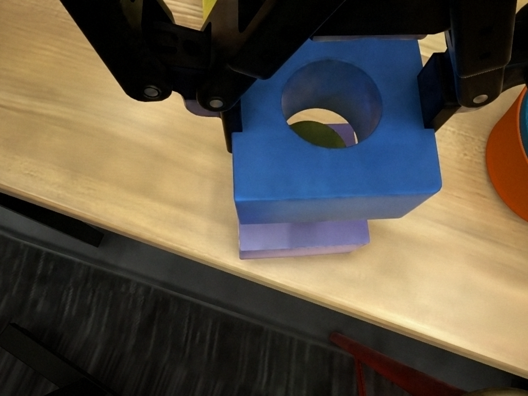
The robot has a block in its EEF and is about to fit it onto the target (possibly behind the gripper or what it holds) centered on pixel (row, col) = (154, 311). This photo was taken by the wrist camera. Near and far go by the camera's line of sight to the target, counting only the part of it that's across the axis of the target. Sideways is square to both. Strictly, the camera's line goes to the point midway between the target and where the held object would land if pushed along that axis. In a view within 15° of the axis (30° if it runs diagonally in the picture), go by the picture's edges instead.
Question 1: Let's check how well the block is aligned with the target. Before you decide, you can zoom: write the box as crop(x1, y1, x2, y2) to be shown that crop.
crop(190, 40, 450, 300)
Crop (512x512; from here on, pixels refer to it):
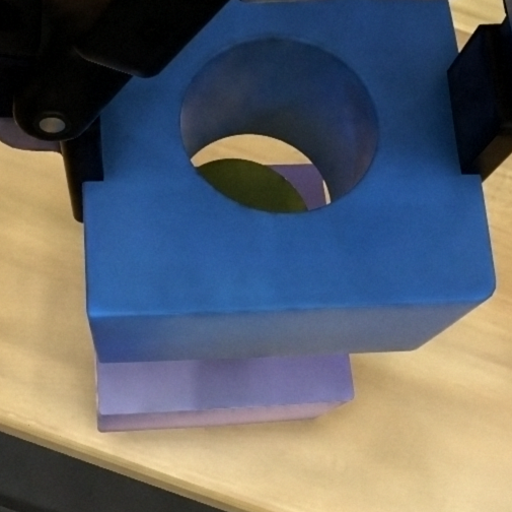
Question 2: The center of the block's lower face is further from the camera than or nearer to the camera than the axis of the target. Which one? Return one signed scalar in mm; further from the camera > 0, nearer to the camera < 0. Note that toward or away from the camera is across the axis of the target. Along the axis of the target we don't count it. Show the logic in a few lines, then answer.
Lower end at x=249, y=204, target at x=240, y=225
Gap along the axis ≈ 8.8 mm
Pushed straight on, it lands at x=242, y=219
Its miss has a component of 6.3 px further from the camera
Scale that way ≈ 3.59 px/mm
Offset = 6.3 / 3.59 = 1.8 mm
Answer: 1.8
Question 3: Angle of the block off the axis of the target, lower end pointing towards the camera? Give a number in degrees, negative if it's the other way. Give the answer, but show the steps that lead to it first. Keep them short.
If it were straight, the block would be seen about 28° from end-on
It's seen about 26° from end-on
Its upper end leans 28 - 26 = 2° nearer to the camera, so its lower end points further from the camera
Answer: -2
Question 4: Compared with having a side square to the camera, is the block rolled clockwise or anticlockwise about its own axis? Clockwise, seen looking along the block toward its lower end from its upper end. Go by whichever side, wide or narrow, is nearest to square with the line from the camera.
Anticlockwise
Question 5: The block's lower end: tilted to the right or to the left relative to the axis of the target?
Right
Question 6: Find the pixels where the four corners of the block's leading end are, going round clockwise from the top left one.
x=90, y=73, x=384, y=64, x=428, y=351, x=97, y=364
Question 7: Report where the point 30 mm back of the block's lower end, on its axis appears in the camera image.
x=271, y=142
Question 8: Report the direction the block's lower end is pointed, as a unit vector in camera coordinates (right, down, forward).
[-0.01, 0.28, 0.96]
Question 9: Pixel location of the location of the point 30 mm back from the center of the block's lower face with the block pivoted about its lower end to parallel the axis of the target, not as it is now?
x=281, y=142
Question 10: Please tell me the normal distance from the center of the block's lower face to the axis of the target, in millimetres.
1.8 mm
